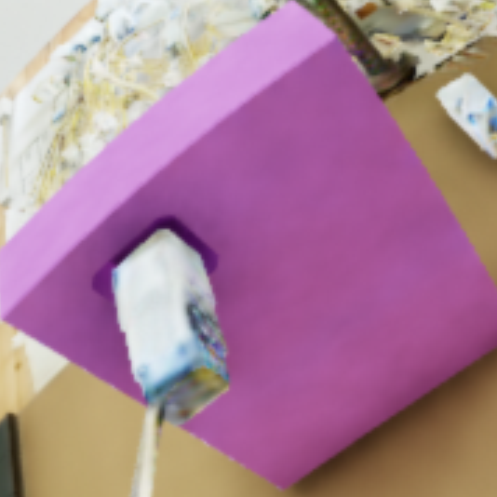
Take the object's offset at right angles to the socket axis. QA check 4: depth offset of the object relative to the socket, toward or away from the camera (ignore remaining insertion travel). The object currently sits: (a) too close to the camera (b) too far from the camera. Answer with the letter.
a
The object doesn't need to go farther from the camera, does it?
Yes, it does.
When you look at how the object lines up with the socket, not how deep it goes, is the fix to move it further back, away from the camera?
Yes
